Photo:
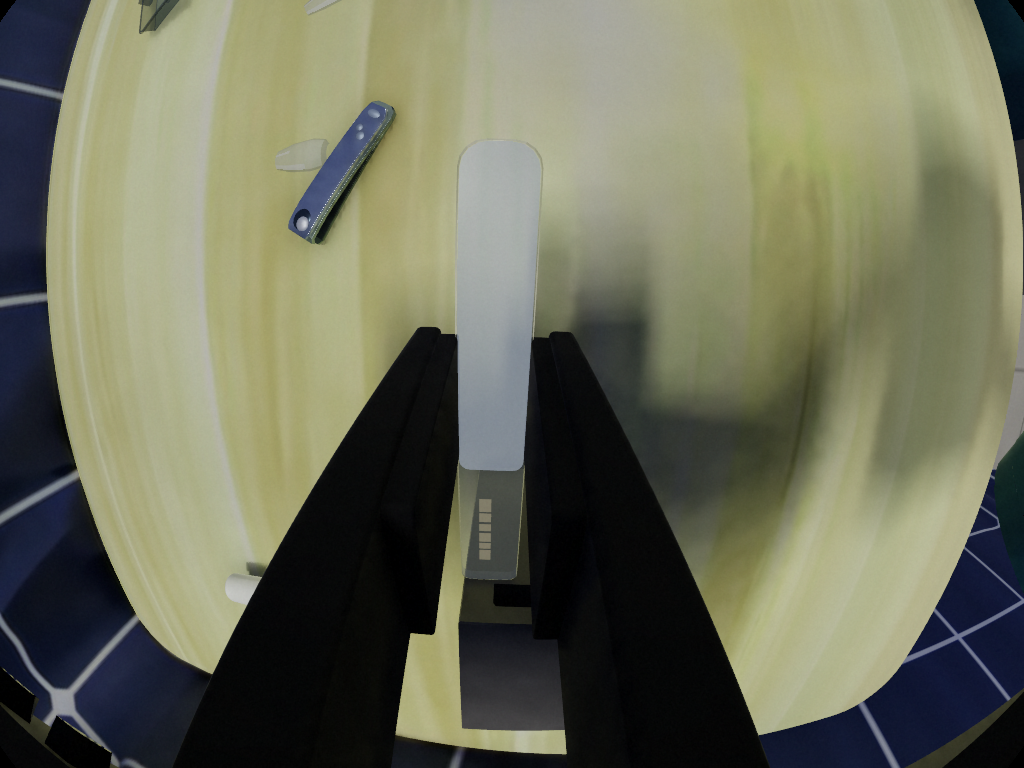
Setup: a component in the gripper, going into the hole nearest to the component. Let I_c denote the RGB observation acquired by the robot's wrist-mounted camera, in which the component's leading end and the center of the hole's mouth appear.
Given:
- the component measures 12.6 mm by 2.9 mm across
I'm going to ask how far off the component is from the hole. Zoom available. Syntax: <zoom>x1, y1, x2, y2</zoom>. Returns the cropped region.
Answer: <zoom>360, 400, 610, 650</zoom>
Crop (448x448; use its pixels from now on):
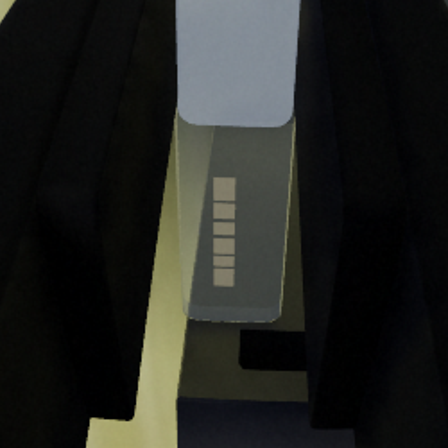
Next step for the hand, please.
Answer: Swing the component's rear end 11 degrees further from the camera, pivoting on its leading end. Move the component 10.2 mm to the right and 5.4 mm nearer to the camera. Then guide it straight in.
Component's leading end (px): [231, 315]
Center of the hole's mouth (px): [309, 350]
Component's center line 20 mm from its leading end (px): [233, 204]
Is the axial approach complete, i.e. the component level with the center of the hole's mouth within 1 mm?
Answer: Yes
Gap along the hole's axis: 0.7 mm
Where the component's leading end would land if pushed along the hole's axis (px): [231, 318]
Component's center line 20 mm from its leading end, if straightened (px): [236, 185]
